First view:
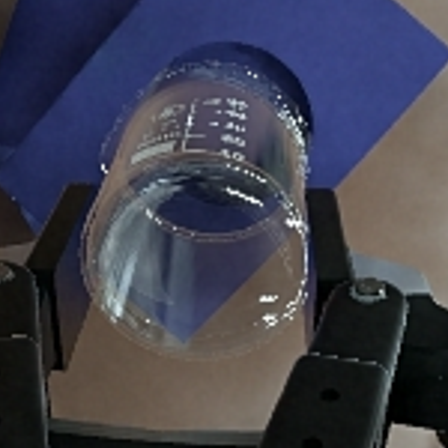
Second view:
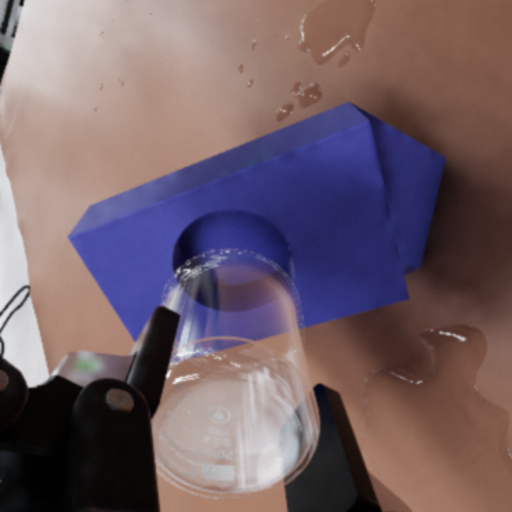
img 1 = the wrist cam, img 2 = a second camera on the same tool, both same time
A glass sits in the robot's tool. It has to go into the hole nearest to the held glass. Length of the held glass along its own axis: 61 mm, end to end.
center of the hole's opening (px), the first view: [220, 124]
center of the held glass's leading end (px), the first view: [204, 152]
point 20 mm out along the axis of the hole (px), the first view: [211, 140]
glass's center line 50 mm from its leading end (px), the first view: [187, 247]
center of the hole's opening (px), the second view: [235, 266]
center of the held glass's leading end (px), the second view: [234, 315]
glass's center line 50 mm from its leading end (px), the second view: [232, 413]
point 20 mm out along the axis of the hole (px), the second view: [235, 294]
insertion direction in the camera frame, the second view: [0.07, -0.53, 0.84]
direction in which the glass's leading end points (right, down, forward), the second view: [0.08, -0.40, 0.91]
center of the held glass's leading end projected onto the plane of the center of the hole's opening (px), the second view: [234, 266]
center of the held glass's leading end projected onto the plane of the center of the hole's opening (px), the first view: [220, 124]
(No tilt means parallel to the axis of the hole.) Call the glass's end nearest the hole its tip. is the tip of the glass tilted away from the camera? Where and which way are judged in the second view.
yes
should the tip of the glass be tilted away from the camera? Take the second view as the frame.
no
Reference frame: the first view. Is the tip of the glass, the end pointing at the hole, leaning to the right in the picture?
No
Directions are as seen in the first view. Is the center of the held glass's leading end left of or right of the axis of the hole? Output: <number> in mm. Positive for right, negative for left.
0.2
